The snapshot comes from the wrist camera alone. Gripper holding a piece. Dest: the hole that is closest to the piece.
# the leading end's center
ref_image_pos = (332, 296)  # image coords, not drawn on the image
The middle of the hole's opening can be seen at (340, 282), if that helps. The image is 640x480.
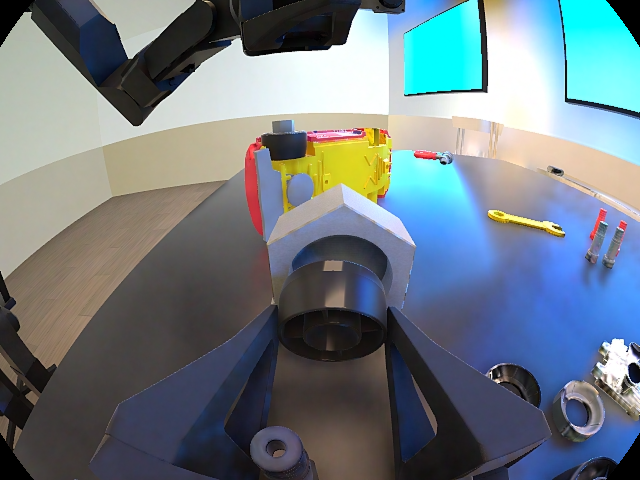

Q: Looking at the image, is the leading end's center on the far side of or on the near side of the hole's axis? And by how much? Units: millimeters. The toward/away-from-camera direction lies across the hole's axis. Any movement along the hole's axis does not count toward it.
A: 4.1 mm to the far side
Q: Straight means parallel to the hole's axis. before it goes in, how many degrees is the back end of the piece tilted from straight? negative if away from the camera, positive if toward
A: -11°
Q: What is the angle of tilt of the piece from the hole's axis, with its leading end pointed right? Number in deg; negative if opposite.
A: 1
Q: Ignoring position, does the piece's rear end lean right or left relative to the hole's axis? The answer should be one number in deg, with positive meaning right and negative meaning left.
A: -1
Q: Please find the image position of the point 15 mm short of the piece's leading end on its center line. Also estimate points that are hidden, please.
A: (332, 323)
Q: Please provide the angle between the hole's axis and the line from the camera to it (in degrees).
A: 37
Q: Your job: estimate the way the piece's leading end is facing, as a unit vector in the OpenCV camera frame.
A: [0.04, -0.62, 0.78]
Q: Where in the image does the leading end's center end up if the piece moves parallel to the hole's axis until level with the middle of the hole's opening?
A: (332, 289)
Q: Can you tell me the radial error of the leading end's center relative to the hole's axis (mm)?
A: 5.6
